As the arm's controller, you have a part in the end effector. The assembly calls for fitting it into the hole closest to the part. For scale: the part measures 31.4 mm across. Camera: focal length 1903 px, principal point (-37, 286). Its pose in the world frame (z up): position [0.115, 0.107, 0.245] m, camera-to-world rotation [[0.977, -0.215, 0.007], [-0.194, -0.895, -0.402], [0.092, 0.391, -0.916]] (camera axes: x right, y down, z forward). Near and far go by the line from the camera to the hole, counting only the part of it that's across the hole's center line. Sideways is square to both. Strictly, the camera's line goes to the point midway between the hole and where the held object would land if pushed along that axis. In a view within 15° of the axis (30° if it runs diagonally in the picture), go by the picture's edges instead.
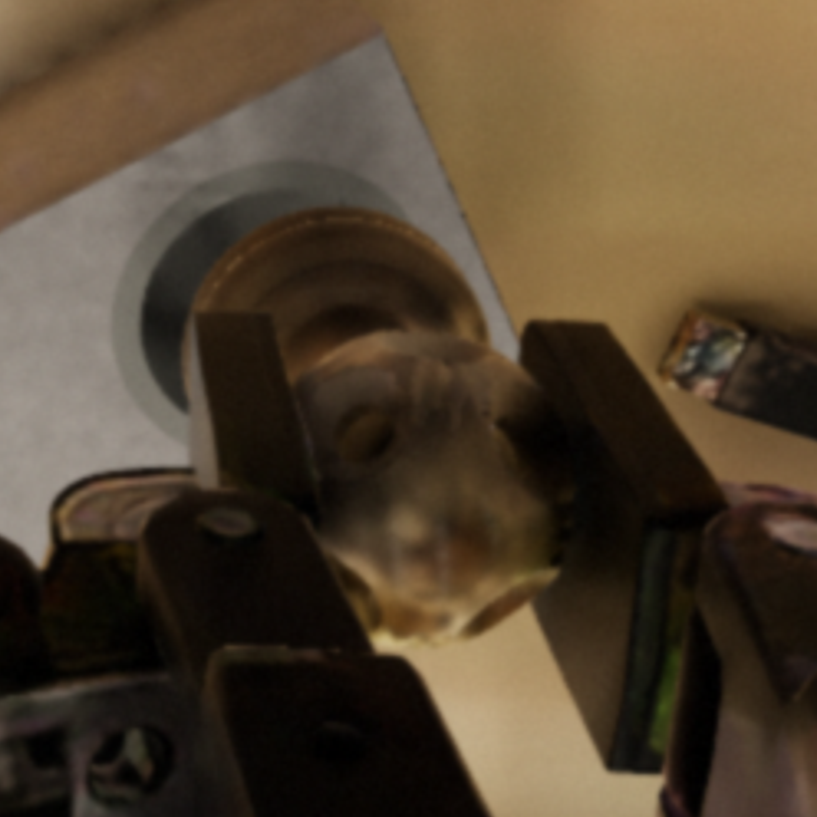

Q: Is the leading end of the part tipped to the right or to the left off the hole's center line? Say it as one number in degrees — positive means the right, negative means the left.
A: 1
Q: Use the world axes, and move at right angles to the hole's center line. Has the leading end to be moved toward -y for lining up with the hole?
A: yes
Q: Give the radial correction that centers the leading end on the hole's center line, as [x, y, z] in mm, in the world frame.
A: [-0.9, -7.0, 0.0]
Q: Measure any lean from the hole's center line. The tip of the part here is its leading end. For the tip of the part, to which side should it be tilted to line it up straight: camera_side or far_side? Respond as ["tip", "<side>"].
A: ["tip", "camera_side"]
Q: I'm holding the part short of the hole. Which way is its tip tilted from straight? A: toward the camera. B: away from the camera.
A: B
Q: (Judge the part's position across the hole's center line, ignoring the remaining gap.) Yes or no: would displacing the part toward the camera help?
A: No
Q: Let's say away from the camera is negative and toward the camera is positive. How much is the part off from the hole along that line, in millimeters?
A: +6.2 mm
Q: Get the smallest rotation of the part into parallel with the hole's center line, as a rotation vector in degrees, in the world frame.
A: [12, 5, 0]
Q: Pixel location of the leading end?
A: (331, 353)
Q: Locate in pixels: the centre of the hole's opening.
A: (273, 316)
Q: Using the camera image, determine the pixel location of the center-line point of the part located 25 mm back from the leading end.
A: (371, 419)
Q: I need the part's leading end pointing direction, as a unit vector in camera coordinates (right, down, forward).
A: [0.04, -0.21, 0.98]
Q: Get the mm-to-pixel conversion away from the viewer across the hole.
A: 7.5
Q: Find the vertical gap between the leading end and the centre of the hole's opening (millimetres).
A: 25.5
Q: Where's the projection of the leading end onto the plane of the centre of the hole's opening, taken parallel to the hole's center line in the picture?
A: (273, 261)
